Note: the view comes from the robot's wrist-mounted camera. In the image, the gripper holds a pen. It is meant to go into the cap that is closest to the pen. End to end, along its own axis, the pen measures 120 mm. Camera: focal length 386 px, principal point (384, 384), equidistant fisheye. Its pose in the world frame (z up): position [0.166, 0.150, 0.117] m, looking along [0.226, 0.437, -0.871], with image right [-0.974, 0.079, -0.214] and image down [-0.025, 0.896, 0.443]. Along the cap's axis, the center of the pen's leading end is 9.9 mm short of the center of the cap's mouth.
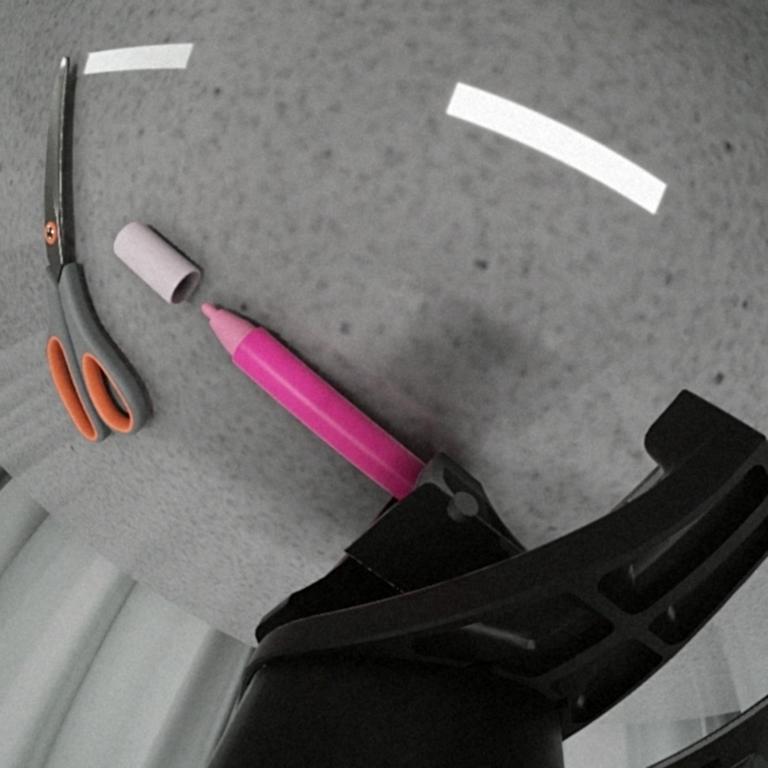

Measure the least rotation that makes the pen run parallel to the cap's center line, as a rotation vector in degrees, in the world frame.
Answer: [-3, -3, -1]
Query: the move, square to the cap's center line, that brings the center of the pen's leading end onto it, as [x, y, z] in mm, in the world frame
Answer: [-0.9, -1.0, 1.0]
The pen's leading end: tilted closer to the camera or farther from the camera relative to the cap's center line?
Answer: farther
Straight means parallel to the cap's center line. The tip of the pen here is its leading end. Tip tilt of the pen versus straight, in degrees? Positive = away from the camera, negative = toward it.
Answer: +4.4°
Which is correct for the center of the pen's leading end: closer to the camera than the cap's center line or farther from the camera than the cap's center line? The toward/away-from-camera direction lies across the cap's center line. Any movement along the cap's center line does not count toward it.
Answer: farther
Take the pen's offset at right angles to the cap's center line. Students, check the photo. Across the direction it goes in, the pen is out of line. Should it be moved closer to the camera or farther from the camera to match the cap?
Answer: Closer
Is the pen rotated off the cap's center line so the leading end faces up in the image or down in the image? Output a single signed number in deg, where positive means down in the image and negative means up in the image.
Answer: -1.8
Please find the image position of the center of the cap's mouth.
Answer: (185, 287)
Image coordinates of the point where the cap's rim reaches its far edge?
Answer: (191, 292)
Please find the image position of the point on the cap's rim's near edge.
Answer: (179, 282)
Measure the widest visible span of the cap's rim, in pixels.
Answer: 39 px
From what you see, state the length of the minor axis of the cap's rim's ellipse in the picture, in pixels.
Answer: 16 px
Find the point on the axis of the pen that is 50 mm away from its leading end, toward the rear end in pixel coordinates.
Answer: (305, 394)
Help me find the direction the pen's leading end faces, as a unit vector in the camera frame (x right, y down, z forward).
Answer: [-0.77, -0.64, -0.05]
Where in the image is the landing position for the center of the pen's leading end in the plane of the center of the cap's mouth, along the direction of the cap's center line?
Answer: (185, 290)
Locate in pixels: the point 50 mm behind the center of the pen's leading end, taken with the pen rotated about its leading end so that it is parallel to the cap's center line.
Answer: (309, 391)
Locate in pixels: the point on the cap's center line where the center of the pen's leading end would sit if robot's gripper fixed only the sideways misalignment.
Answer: (203, 303)
